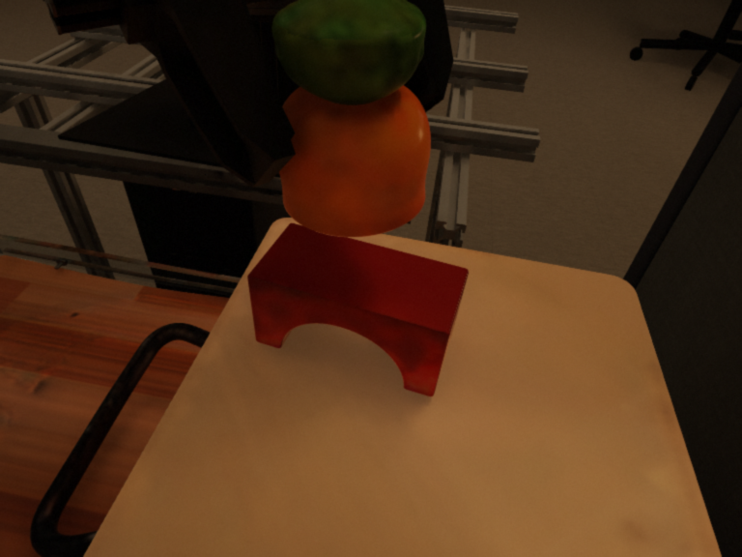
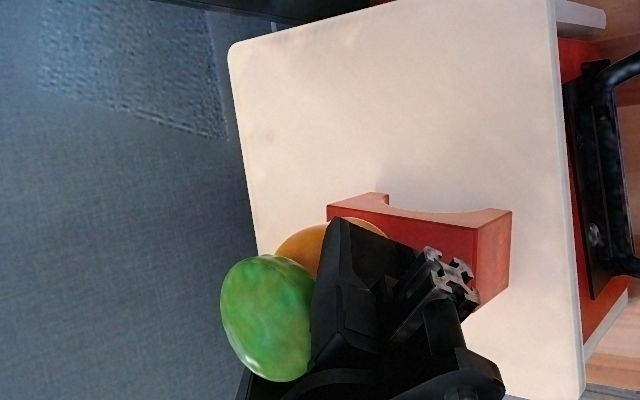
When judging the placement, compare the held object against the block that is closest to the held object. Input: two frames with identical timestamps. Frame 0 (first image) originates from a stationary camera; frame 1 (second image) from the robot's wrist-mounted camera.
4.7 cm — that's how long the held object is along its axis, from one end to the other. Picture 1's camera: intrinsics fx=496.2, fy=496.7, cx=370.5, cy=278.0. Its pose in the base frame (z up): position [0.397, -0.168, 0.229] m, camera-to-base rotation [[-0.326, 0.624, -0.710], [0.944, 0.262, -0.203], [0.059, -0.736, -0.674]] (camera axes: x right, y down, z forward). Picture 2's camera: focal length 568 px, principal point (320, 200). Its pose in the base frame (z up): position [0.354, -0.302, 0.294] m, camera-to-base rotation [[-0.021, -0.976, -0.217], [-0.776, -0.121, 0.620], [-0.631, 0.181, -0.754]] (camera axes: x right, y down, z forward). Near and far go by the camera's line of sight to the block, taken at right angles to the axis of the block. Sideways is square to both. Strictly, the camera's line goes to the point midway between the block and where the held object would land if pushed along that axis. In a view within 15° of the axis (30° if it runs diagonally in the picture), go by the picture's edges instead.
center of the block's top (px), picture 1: (360, 271)
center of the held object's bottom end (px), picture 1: (354, 195)
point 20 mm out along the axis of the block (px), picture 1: (364, 216)
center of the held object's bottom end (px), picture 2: (354, 274)
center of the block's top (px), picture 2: (393, 255)
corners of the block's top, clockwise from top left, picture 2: (324, 204), (476, 228), (473, 315), (326, 277)
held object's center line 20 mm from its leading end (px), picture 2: (316, 294)
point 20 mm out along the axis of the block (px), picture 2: (360, 271)
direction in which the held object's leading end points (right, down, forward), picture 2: [0.58, -0.17, 0.79]
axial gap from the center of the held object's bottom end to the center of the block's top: 26.6 mm
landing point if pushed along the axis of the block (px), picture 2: (399, 253)
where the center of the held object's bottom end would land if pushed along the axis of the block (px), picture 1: (351, 271)
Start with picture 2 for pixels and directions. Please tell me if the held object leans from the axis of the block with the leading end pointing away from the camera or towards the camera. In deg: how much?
4° away
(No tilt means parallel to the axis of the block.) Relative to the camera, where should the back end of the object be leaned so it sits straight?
Away from the camera
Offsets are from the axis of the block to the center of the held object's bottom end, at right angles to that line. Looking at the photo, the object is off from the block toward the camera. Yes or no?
Yes
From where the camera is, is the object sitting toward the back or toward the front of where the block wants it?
front
